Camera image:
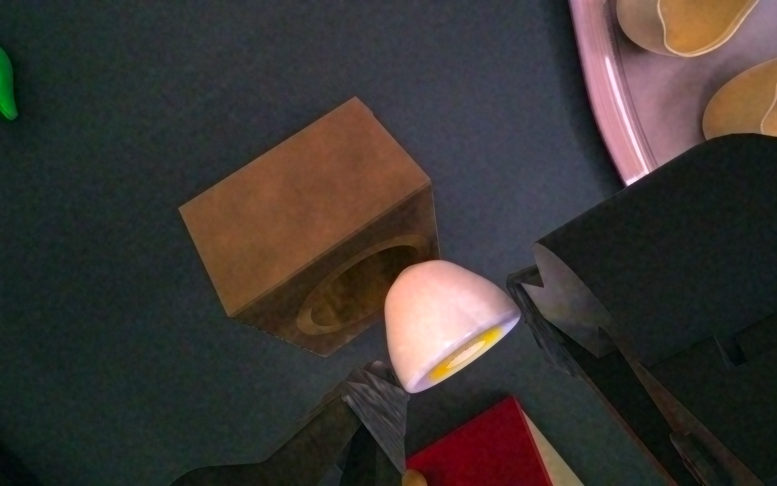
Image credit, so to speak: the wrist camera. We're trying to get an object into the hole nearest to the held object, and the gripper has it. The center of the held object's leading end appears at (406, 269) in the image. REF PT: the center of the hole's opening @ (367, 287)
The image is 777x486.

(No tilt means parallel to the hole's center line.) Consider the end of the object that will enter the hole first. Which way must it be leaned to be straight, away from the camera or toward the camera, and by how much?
Toward the camera, 2.5°
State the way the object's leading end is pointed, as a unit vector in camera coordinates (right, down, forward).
[-0.51, -0.73, 0.46]
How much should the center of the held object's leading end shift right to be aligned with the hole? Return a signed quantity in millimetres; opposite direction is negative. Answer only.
-13.5
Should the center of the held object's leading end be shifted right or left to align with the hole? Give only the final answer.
left
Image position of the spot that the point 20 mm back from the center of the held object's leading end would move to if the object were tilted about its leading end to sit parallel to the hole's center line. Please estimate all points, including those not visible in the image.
(444, 320)
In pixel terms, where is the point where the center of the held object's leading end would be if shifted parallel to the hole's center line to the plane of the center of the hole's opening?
(401, 262)
